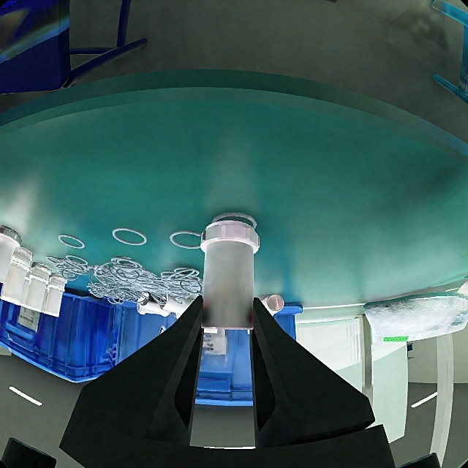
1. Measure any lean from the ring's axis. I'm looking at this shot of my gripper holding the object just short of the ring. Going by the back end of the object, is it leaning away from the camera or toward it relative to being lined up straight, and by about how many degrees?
Away from the camera, 2°

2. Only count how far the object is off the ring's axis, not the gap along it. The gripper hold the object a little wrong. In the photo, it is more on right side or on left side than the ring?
Left side

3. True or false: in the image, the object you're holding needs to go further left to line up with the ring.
False

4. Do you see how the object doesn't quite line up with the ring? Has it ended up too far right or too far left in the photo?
It's ended up too far left.
